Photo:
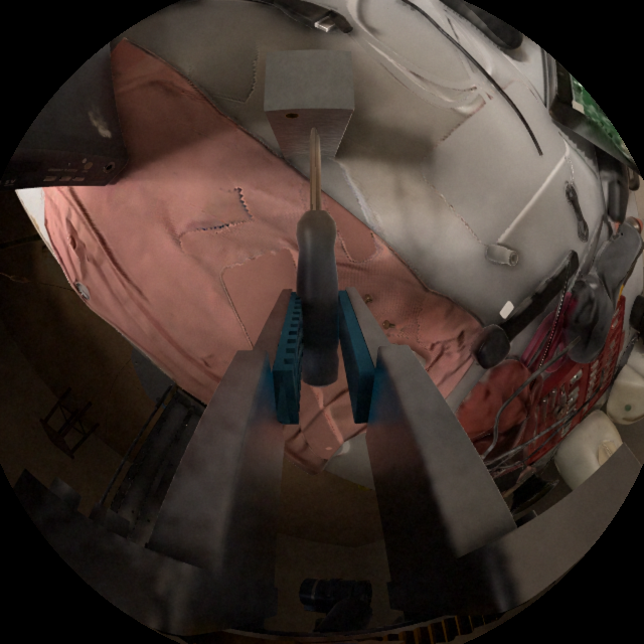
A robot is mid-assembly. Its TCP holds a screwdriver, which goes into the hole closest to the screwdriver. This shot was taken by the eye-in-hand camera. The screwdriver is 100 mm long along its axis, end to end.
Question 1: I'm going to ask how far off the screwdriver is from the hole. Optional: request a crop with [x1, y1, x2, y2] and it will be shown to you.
[250, 90, 360, 200]
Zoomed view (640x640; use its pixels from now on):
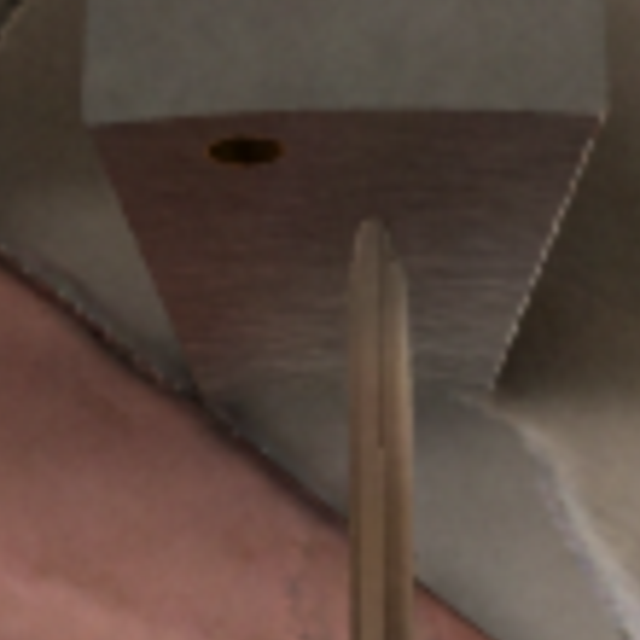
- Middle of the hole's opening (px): (245, 151)
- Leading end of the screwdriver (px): (374, 220)
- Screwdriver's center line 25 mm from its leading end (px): (382, 544)
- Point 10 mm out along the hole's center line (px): (245, 289)
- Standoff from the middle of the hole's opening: 2 mm
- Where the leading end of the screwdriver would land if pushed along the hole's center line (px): (374, 192)
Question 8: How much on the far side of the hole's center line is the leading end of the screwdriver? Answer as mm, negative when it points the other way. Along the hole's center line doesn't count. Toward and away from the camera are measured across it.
8
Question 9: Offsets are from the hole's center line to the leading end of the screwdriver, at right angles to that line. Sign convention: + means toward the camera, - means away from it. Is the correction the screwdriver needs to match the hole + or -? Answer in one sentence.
The correction is +.
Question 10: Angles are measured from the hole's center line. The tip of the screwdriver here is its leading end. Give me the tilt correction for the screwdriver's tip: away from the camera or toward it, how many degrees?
Toward the camera, 11°
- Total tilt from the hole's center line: 11°
